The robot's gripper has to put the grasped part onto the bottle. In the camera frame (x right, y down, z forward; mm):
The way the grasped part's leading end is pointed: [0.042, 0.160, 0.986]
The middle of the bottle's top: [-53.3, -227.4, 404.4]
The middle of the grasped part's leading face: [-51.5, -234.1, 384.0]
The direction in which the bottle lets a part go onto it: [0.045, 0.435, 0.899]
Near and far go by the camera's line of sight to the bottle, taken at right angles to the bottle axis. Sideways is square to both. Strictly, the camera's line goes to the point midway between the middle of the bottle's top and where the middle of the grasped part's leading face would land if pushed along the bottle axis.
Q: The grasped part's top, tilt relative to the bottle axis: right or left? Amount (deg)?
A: Left, 3 deg
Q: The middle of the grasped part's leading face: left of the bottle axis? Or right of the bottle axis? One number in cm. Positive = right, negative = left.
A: +0.23
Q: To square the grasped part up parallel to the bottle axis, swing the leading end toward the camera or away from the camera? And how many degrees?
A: Toward, 16 deg
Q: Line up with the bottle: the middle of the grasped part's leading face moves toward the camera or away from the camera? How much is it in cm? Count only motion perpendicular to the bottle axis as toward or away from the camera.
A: Away, 0.33 cm
